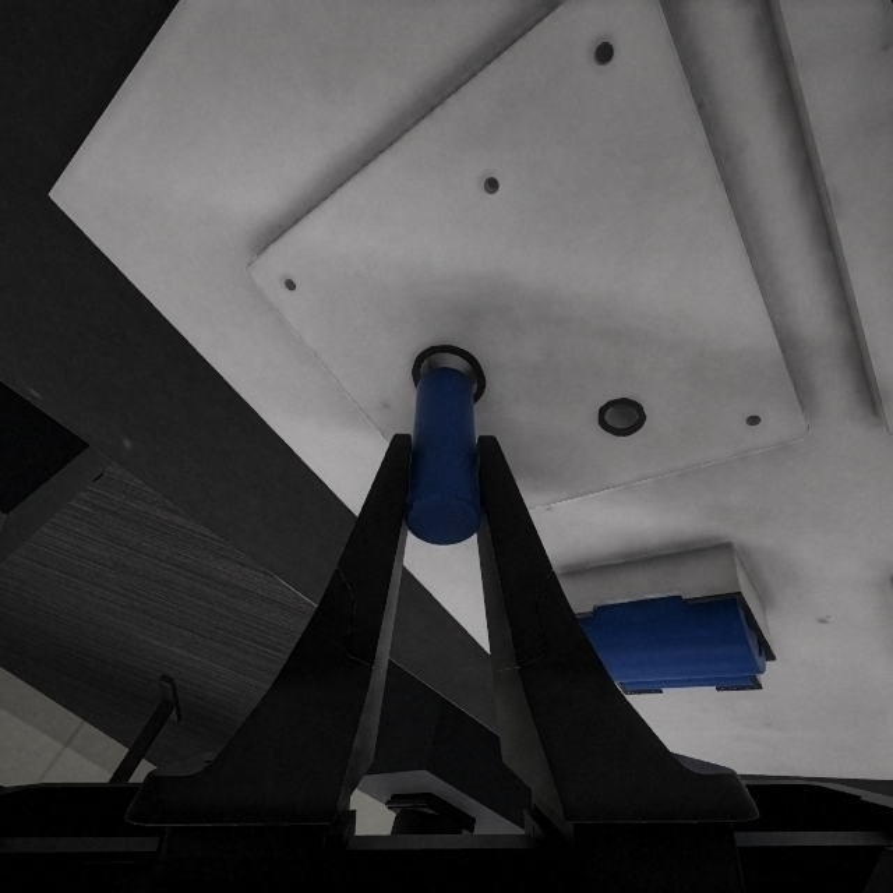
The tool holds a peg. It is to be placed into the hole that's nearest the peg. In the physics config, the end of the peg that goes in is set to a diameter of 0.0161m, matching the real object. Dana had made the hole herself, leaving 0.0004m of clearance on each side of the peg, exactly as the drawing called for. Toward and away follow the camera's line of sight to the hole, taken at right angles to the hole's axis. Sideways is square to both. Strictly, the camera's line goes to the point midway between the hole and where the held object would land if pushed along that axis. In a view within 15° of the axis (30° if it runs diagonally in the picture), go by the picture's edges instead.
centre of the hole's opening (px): [448, 379]
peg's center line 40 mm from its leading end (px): [444, 489]
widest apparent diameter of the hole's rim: 59 px
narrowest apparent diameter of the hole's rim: 48 px
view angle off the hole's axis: 36°
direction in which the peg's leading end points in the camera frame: [0.00, -0.64, 0.77]
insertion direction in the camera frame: [0.25, -0.63, 0.73]
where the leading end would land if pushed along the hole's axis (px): [447, 384]
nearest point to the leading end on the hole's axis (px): [445, 385]
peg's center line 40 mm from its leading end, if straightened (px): [400, 487]

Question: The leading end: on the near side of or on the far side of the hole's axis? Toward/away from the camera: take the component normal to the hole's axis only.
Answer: far side

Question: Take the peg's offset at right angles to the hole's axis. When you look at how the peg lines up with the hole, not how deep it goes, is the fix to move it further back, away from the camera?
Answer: No

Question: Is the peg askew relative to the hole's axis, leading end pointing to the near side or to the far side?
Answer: far side

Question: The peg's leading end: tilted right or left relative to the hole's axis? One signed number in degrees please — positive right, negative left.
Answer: -13

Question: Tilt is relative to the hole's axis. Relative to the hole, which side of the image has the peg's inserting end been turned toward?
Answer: Left
